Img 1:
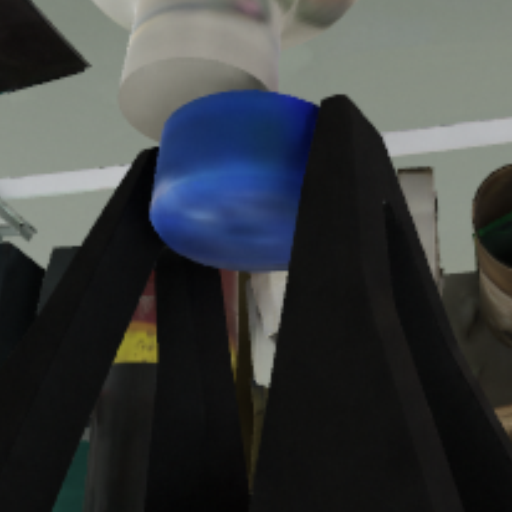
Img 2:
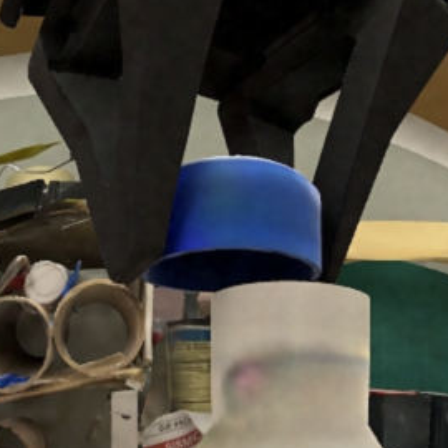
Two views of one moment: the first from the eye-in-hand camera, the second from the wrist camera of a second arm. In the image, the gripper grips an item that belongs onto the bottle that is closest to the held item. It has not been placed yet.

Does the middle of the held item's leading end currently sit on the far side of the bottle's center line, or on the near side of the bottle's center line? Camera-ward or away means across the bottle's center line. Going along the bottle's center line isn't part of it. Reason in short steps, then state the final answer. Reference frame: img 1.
Img 1: leading end at [255, 146], bottle at [197, 108]
Img 2: leading end at [230, 275], bottle at [290, 298]
Let g be the gap along the axis, d the offset away from img 1's camera, and s the offset to the right in img 1
s ≈ 9.2 mm
In img 1 it looks 4.5 mm out along the axis: 0.82 g + 0.58 d - 0.03 s = 4.5
In img 2 it looks 4.1 mm out along the axis: 0.98 g - 0.19 d + 0.02 s = 4.1
Solving: g = 4.4 mm, d = 2.0 mm
=> far side
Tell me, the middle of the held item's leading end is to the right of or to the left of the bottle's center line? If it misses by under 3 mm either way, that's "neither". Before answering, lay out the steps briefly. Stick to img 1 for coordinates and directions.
Leading end at [255, 146], bottle at [197, 108]
Gap along the axis ≈ 4.4 mm
Pushed straight on, it lands at [257, 122]
Its miss has a component of 61.0 px right
Scale that way ≈ 6.59 px/mm
Offset = 61.0 / 6.59 = 9.3 mm
=> right
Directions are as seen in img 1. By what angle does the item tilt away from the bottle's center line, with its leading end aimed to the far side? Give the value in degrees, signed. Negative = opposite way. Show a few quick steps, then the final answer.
Leading end at [255, 146]
10 mm back along its center line: [251, 206]
If it were straight, that would be at [252, 205]
The difference has a component of 0.6 px to the far side
At about 3.29 px/mm, that's 0.6 / 3.29 = 0.2 mm
Its tail end leans asin(0.2 / 10) = 1° that way, so its leading end points to the near side
=> -1
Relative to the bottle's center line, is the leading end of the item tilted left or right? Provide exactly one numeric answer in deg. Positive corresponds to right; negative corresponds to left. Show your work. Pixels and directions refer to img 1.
Leading end at [255, 146]
10 mm back along its center line: [251, 206]
If it were straight, that would be at [252, 205]
The difference has a component of 0.6 px left
At about 7.03 px/mm, that's 0.6 / 7.03 = 0.1 mm
Its tail end leans asin(0.1 / 10) = 1° that way, so its leading end points right
=> +1
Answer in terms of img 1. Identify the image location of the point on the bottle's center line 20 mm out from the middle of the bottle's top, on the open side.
[183, 229]
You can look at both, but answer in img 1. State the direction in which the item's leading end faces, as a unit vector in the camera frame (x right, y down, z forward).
[0.02, -0.83, 0.55]
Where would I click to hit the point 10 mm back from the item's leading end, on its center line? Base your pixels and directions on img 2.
[231, 219]
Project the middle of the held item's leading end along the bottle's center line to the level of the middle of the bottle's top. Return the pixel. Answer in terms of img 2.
[230, 301]
